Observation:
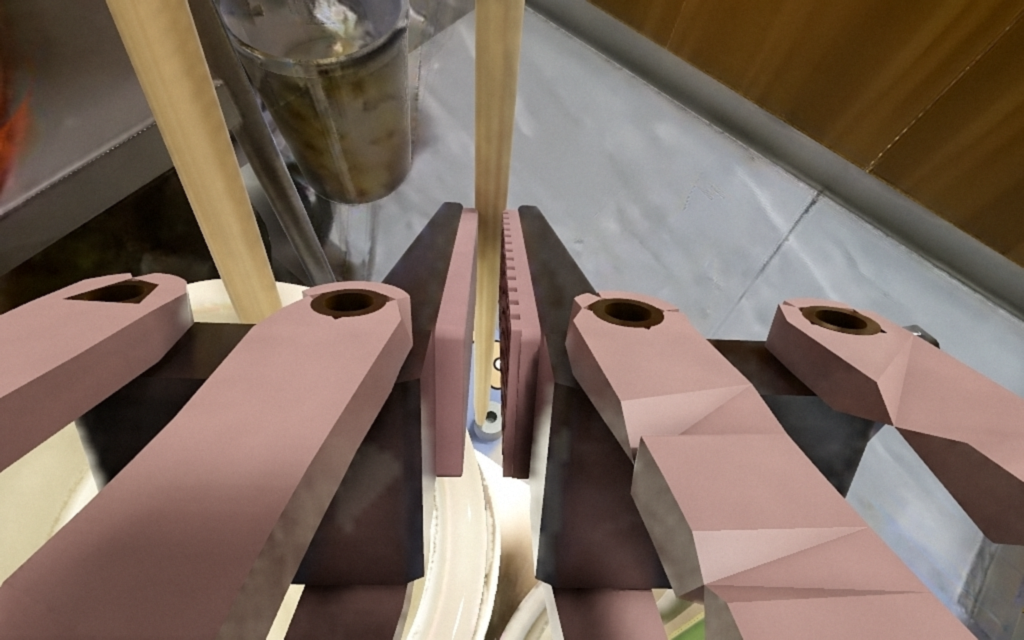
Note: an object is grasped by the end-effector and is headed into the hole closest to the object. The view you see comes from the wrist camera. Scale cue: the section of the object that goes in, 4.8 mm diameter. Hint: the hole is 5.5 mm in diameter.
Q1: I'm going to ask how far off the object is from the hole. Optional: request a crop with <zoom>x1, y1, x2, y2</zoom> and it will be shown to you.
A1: <zoom>430, 370, 530, 470</zoom>
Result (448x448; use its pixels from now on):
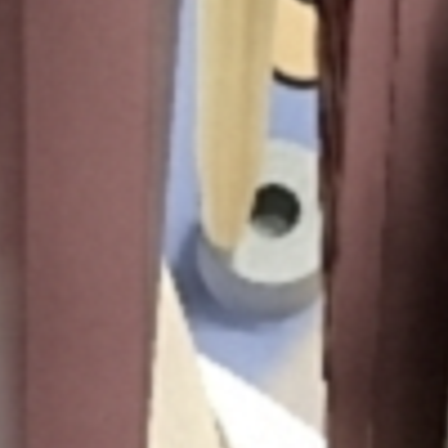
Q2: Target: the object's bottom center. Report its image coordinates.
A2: (226, 233)
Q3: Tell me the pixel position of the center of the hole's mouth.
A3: (272, 210)
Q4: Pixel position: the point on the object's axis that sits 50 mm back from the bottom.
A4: (235, 41)
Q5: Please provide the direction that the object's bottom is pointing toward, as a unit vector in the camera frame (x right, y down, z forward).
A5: [-0.07, 0.47, 0.88]
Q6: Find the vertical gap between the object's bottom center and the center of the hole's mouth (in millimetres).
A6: 6 mm
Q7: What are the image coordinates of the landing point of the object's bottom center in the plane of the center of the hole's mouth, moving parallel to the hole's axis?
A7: (226, 250)
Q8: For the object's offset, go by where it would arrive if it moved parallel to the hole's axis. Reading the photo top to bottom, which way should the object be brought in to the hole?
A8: Toward the top
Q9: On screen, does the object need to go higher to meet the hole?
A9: Yes
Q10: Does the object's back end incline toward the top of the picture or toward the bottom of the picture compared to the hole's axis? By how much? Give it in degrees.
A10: up, 2°
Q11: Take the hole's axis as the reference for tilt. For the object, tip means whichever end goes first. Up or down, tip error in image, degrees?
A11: Down 2°
